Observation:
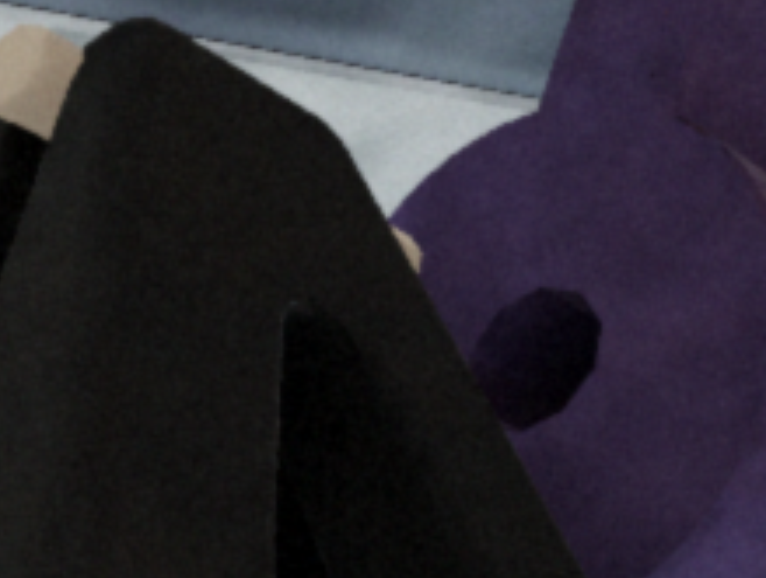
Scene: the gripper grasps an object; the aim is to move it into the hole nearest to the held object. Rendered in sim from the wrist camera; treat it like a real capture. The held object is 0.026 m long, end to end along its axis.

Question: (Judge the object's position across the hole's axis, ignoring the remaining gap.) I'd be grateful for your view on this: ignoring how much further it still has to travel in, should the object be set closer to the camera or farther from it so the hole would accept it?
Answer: farther

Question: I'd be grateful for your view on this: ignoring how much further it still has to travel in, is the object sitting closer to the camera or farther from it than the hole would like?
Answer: closer

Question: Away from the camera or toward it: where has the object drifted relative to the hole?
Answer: Toward it
